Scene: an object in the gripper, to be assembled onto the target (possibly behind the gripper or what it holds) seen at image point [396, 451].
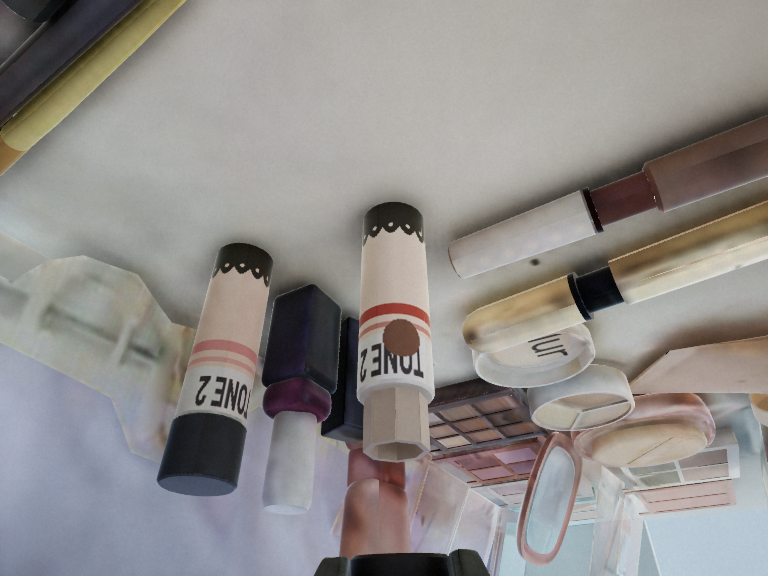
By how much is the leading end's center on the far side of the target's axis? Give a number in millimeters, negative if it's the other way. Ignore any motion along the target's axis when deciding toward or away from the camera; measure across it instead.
-3.1

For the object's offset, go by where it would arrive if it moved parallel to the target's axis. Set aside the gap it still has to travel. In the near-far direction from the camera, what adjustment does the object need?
Move it farther from the camera.
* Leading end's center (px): (399, 555)
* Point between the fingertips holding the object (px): (399, 575)

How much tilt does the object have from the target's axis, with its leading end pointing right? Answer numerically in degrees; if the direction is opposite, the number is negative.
-0.9

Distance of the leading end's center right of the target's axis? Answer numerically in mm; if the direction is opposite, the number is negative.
0.4
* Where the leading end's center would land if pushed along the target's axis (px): (398, 446)

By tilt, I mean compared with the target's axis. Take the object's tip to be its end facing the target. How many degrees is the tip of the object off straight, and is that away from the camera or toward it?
6.1°, toward the camera

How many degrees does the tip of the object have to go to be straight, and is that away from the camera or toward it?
6.1°, away from the camera
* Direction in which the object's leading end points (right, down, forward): [-0.02, -0.86, 0.51]
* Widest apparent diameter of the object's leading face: 101 px
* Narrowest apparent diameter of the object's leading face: 5 px
